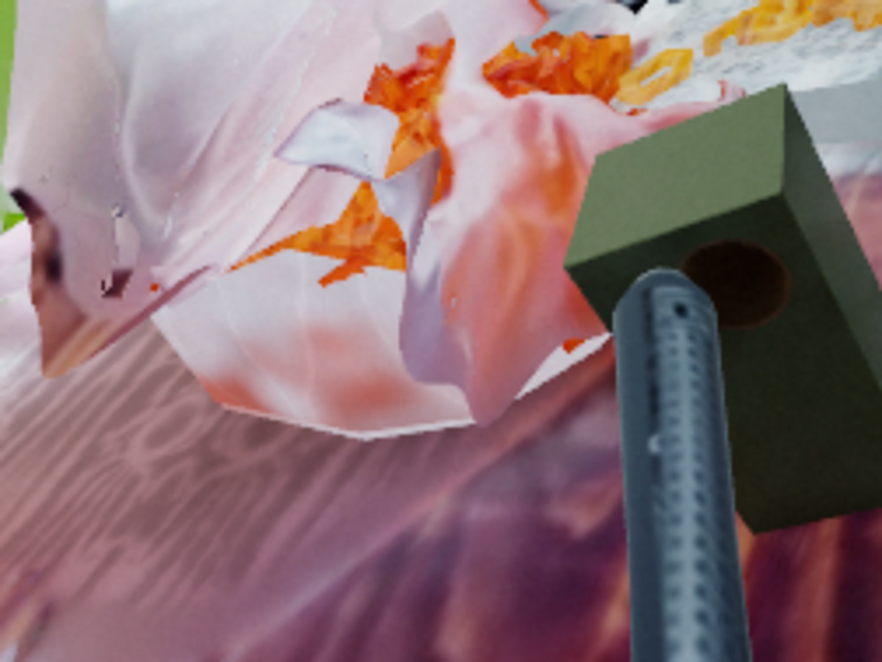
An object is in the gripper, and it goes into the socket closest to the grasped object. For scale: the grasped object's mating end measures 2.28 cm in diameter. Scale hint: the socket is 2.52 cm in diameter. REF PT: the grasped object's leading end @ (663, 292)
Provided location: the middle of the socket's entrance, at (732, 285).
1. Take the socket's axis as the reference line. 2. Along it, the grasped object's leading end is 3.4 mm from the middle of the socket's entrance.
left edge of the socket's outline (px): (678, 279)
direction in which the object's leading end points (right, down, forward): [-0.05, -0.61, 0.79]
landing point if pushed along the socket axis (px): (664, 283)
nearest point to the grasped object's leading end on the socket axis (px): (731, 295)
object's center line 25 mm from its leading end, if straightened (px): (650, 368)
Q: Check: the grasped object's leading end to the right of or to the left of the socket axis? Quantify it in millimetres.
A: 15.8 mm left
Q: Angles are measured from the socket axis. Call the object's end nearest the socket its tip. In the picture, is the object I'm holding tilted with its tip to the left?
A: Yes
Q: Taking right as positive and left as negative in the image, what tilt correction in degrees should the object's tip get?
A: 7°
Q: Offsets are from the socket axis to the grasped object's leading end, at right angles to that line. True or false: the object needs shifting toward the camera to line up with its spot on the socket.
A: True
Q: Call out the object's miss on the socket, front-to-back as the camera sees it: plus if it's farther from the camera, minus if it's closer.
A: +1.8 mm
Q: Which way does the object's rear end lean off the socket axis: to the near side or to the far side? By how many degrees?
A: 4° to the near side
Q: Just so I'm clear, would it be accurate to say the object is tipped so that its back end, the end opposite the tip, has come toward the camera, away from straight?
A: Yes
